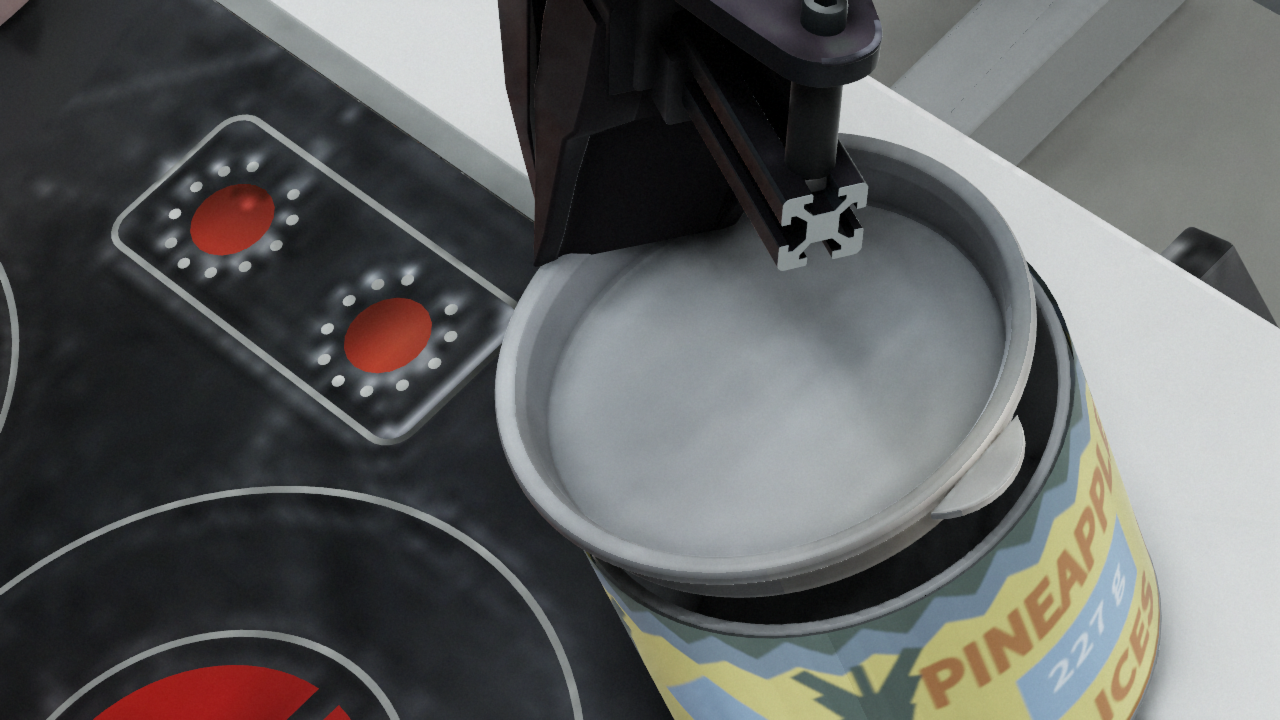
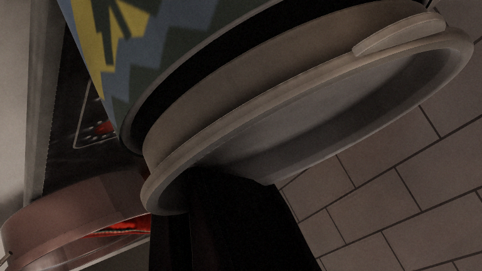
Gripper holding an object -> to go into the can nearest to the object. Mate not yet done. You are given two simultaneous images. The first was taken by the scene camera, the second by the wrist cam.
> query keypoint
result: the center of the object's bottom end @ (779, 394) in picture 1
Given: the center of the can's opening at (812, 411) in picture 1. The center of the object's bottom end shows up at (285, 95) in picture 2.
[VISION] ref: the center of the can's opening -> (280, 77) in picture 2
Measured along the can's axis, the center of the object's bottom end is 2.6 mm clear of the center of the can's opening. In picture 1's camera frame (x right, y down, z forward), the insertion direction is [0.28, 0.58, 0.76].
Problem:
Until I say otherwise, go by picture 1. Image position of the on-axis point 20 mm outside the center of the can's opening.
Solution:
(768, 312)

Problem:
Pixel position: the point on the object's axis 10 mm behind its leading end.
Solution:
(759, 343)

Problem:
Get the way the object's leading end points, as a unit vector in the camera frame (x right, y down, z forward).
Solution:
[0.26, 0.60, 0.76]

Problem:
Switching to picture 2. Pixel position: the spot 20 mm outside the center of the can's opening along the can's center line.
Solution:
(332, 172)

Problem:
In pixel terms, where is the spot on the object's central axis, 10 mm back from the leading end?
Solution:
(309, 141)

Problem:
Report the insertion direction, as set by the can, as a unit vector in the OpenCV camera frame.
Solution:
[-0.44, -0.87, 0.23]

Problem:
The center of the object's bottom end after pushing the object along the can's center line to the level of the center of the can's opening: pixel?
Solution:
(279, 83)

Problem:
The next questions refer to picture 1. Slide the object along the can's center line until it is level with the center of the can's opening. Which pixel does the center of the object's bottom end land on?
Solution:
(785, 407)

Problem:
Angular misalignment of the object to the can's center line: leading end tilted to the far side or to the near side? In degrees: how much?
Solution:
1 degree to the near side

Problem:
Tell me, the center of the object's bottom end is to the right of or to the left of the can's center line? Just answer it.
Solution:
Left

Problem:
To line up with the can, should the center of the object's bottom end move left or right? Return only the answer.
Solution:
Right

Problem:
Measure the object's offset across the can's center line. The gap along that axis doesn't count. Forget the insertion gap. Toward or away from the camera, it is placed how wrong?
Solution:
Too far away from the camera

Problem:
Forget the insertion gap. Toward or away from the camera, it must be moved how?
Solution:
Toward the camera
